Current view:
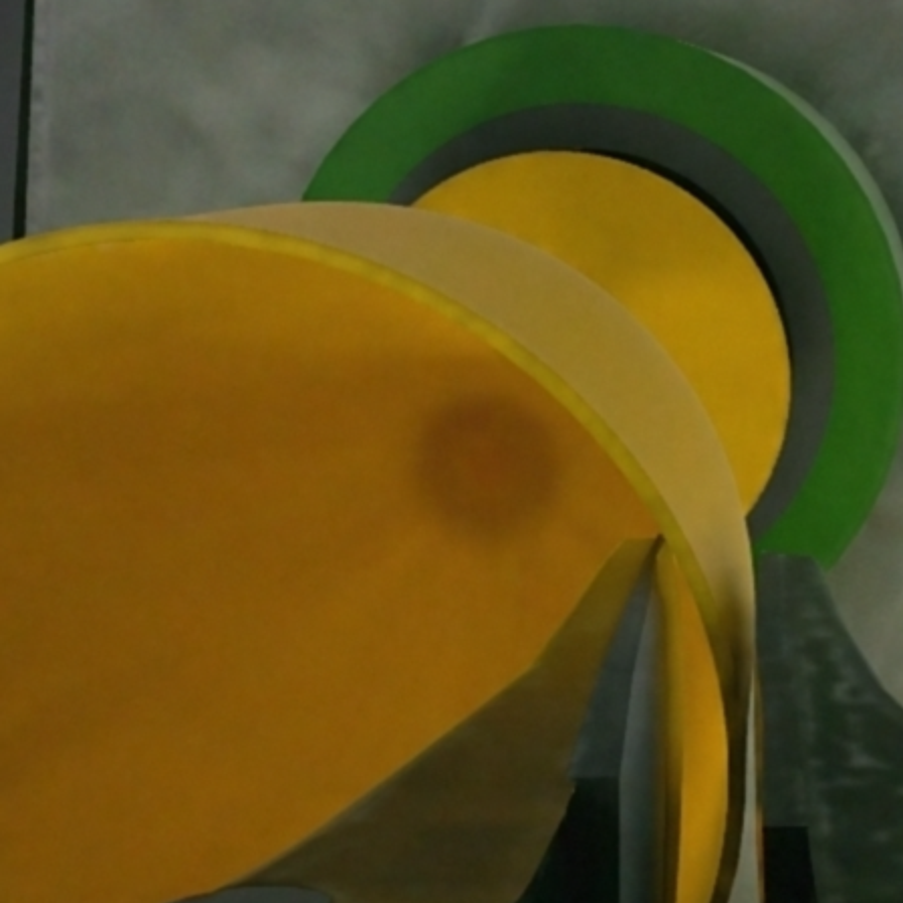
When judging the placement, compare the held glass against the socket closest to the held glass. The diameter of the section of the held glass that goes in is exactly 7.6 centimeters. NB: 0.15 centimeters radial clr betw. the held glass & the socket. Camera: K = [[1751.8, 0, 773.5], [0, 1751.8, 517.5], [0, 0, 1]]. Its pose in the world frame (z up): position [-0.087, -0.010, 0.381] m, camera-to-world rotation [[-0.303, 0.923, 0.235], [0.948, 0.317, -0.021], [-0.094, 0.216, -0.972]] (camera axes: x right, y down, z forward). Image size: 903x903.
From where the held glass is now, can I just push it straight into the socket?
No. Tilt the held glass's back end 2° left and 2° up in the image, pivoting on its leading end. Shift the held glass 4.2 mm left and 1.4 mm down in the image. Then guide it straight in.
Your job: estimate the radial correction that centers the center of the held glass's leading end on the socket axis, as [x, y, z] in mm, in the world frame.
[2.6, -3.6, 0.0]
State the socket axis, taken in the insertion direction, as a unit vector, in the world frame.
[0.00, 0.00, -1.00]
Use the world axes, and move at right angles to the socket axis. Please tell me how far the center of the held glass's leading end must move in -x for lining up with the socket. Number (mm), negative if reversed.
-2.6
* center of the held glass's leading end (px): x=564, y=381
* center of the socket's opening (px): x=584, y=360
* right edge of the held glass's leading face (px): x=790, y=382
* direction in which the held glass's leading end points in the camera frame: [0.05, -0.25, 0.97]
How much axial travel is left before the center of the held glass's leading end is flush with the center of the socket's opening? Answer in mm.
Hard to tell from nearly end-on: probably 15 to 49 mm. A side view would settle it.
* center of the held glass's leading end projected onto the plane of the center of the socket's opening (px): x=606, y=353
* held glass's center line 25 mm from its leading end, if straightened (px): x=530, y=404
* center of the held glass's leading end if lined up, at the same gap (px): x=540, y=389
